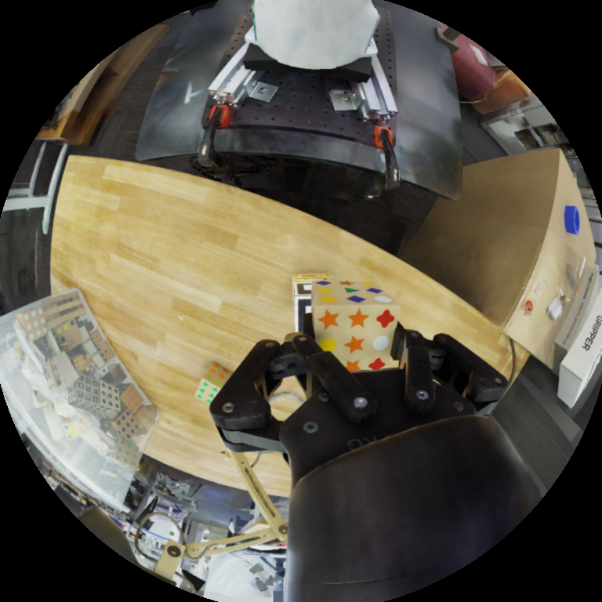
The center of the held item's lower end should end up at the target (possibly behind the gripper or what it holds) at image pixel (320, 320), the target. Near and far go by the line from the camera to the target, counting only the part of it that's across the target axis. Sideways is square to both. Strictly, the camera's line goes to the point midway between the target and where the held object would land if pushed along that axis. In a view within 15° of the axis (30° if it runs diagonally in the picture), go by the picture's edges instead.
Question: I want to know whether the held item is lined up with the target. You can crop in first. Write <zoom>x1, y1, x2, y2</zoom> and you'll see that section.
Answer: <zoom>260, 220, 440, 400</zoom>
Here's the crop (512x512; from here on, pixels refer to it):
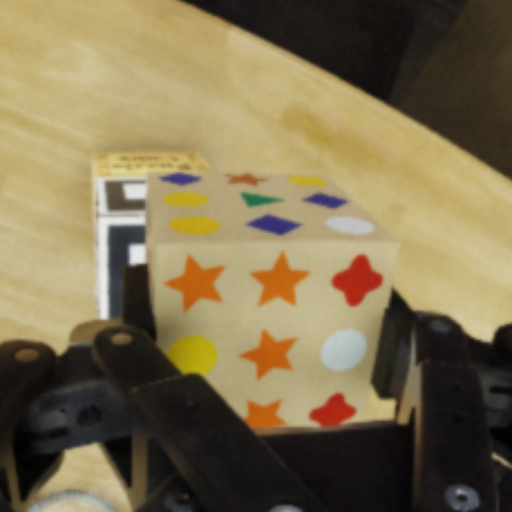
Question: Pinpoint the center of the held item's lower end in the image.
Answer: (234, 259)
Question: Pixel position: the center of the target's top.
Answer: (171, 284)
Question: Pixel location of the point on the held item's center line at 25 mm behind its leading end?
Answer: (247, 293)
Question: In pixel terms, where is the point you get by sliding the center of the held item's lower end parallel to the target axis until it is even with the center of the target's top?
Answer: (214, 227)
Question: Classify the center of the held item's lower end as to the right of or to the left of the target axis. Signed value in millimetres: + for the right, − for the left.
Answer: 23.2
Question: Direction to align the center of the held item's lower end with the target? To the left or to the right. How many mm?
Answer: 23.2 mm left
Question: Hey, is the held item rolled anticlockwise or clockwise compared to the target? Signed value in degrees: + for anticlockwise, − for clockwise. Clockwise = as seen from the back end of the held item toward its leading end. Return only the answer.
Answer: -0.1
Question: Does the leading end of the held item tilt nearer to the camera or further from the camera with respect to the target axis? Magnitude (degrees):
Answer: 0.0°
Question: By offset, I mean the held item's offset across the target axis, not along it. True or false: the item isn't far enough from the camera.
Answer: True
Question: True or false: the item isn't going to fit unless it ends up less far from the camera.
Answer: False
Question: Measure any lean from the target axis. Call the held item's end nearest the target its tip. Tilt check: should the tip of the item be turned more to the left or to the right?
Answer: left
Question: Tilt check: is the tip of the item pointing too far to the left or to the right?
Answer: right
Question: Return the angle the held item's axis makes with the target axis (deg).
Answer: 4.3
